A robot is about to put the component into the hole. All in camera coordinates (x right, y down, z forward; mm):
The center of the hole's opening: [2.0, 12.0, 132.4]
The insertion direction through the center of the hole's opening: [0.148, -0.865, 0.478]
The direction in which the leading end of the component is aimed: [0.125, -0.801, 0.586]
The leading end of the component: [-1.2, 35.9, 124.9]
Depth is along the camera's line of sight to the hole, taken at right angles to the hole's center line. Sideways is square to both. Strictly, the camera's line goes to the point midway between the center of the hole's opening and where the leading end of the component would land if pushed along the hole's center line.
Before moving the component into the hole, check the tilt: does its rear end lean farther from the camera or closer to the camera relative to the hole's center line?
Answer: closer

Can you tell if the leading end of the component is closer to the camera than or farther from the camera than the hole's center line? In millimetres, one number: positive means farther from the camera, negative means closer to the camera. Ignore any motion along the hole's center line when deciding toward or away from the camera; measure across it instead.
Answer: 5

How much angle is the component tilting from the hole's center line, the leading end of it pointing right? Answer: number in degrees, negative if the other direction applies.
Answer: -1

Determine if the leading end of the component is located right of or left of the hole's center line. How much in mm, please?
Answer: right, 1 mm
